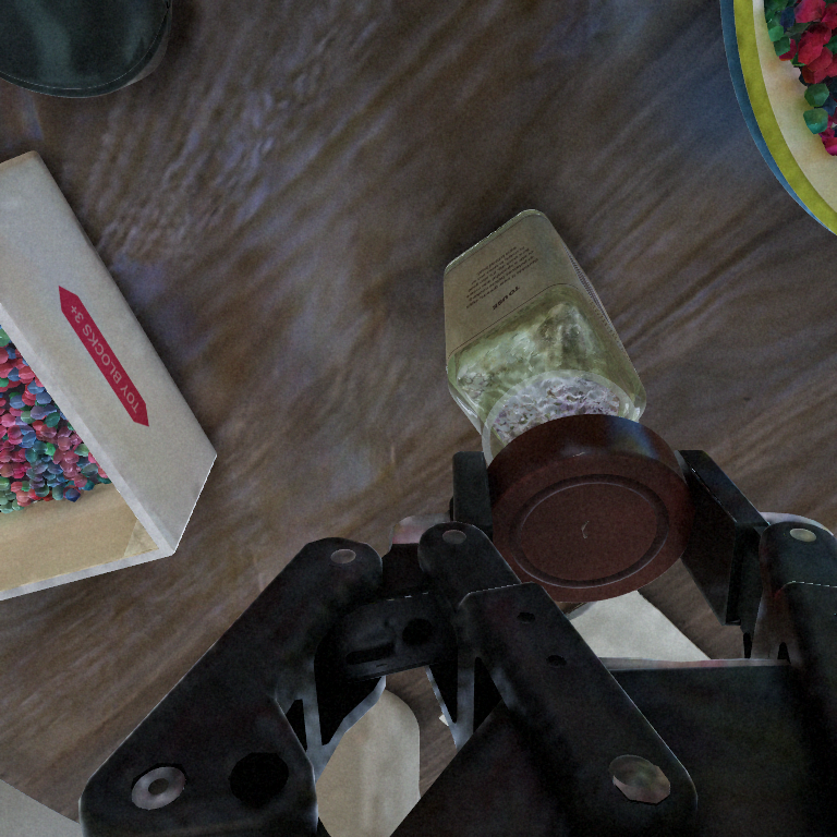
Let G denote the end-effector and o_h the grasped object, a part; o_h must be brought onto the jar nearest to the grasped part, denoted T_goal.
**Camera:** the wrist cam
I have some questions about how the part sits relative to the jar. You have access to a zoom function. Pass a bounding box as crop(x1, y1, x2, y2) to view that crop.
crop(430, 310, 750, 630)
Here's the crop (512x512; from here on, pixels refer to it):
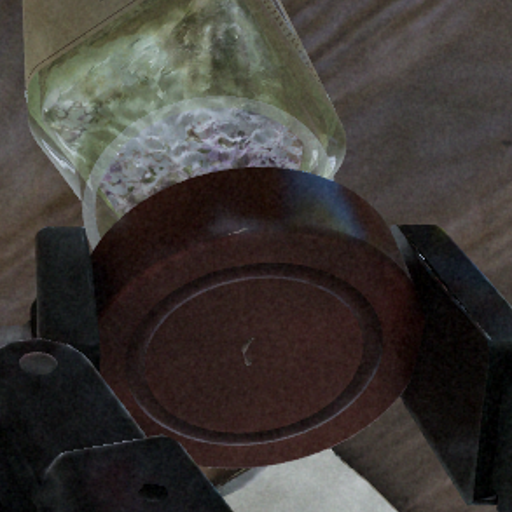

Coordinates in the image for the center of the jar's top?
(207, 205)

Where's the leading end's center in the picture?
(236, 295)

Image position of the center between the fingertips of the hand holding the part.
(226, 287)

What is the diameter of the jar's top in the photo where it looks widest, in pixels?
253

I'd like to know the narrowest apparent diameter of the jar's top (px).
202

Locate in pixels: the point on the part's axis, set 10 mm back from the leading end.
(249, 346)

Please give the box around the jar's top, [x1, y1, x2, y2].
[83, 96, 334, 303]

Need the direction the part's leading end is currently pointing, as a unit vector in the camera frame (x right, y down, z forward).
[0.01, -0.60, 0.80]

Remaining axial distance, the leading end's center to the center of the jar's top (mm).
20 mm

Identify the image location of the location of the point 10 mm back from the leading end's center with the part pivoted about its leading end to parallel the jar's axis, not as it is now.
(249, 342)

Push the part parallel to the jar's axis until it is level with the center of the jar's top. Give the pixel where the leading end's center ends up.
(214, 214)

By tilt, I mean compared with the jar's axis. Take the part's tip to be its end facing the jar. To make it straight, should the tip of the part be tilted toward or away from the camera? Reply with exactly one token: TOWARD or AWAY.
AWAY

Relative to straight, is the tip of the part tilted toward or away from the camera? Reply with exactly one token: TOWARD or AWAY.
TOWARD

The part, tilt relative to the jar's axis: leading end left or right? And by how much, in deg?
1° right

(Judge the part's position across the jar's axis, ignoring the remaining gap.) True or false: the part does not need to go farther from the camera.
True

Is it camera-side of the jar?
No.
